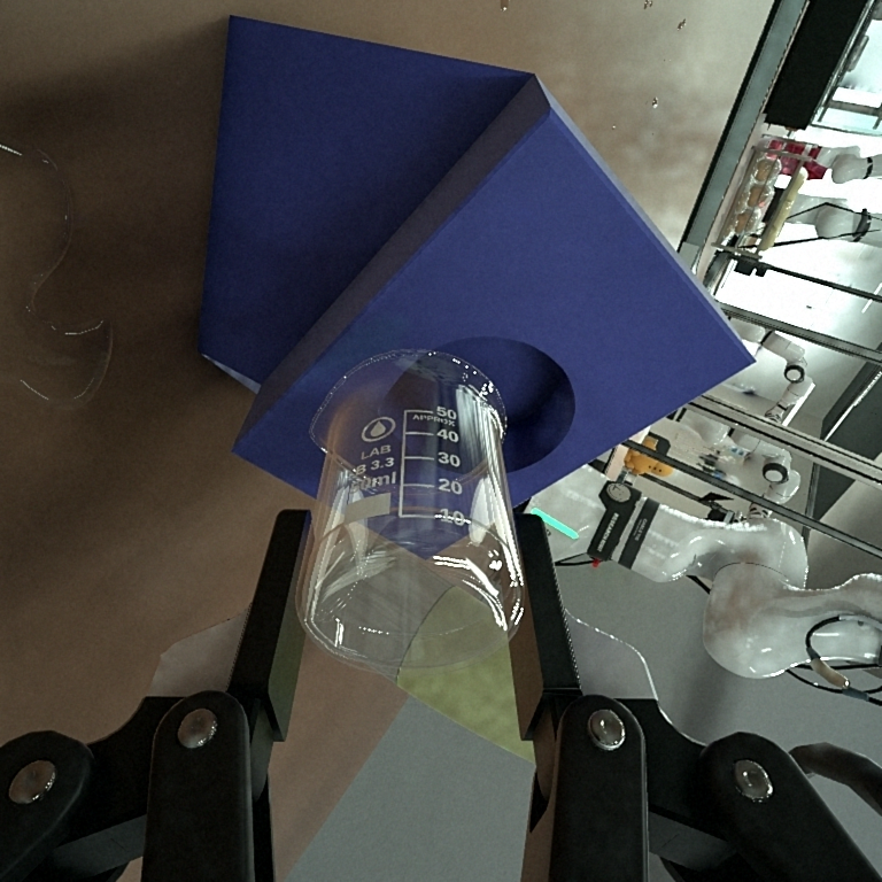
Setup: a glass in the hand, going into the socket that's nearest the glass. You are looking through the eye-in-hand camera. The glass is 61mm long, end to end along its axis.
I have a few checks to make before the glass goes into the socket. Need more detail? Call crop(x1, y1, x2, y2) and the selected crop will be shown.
crop(170, 240, 710, 780)
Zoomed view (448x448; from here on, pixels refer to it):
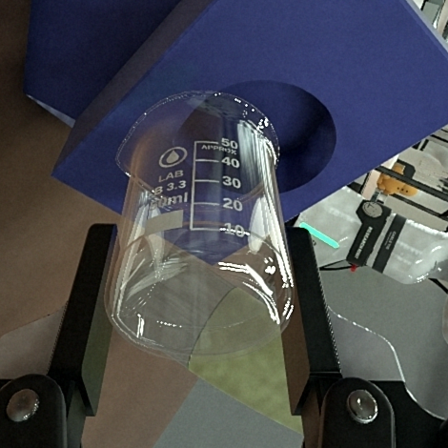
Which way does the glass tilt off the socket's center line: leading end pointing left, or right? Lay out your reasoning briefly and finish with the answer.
Leading end at (198, 154)
50 mm back along its center line: (192, 281)
If it were straight, that would be at (180, 289)
The difference has a component of 12.3 px right
At about 4.15 px/mm, that's 12.3 / 4.15 = 3.0 mm
Its tail end leans asin(3.0 / 50) = 3° that way, so its leading end points left
Final answer: left
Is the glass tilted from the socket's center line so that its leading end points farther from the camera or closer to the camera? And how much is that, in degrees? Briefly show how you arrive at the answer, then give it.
Leading end at (198, 154)
50 mm back along its center line: (192, 281)
If it were straight, that would be at (180, 289)
The difference has a component of 8.2 px closer to the camera
At about 2.25 px/mm, that's 8.2 / 2.25 = 3.6 mm
Its tail end leans asin(3.6 / 50) = 4° that way, so its leading end points farther from the camera
Final answer: farther, 4°
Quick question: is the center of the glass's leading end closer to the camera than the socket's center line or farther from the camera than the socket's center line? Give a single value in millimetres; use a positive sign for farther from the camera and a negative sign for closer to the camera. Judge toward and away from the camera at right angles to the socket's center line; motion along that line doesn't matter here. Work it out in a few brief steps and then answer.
Leading end at (198, 154), socket at (253, 143)
Gap along the axis ≈ 3.9 mm
Pushed straight in, it lands at (199, 146)
Its miss has a component of 5.8 px farther from the camera
Scale that way ≈ 2.3 px/mm
Offset = 5.8 / 2.3 = 2.5 mm
Final answer: 2.5
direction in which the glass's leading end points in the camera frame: [-0.02, -0.63, 0.77]
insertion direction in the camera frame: [0.04, -0.68, 0.73]
